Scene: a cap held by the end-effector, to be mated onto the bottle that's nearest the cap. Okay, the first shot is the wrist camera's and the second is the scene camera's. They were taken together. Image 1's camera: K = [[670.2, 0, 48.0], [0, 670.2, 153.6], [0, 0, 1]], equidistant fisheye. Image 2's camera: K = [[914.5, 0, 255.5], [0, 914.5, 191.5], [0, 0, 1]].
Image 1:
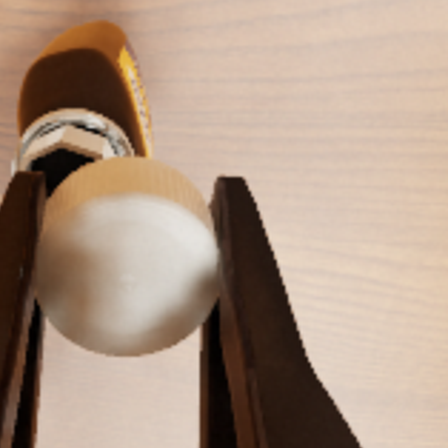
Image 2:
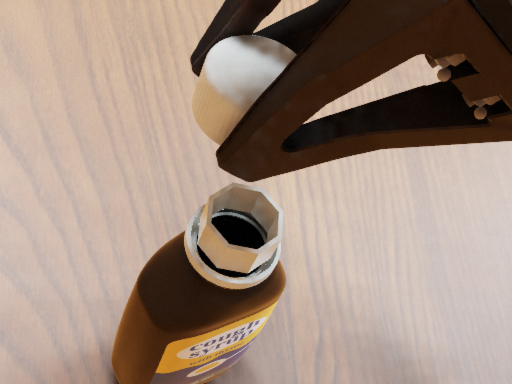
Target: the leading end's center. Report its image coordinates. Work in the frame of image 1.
(126, 237)
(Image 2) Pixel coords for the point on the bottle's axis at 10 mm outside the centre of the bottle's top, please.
(254, 199)
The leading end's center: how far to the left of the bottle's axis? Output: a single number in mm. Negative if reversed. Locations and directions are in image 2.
12.5
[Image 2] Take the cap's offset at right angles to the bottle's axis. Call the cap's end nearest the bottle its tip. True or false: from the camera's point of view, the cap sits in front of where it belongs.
False
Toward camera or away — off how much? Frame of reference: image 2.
9.5 mm away from the camera.
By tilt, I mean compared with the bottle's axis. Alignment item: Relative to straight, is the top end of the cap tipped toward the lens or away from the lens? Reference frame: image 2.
The top end is tipped 3° away from the lens.
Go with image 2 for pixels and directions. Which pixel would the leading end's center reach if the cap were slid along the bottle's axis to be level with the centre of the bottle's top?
(218, 175)
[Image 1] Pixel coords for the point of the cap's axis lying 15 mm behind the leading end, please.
(127, 280)
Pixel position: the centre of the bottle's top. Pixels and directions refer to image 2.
(245, 217)
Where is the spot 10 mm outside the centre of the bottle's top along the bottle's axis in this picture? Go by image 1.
(59, 211)
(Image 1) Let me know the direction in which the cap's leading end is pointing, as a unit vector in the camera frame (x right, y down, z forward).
[0.10, -0.32, 0.94]
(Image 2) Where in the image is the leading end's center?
(245, 112)
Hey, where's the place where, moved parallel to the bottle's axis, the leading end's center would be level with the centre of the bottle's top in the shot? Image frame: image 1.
(133, 174)
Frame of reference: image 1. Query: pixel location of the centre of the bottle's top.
(65, 193)
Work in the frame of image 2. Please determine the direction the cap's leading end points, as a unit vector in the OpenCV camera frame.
[-0.25, 0.58, 0.77]
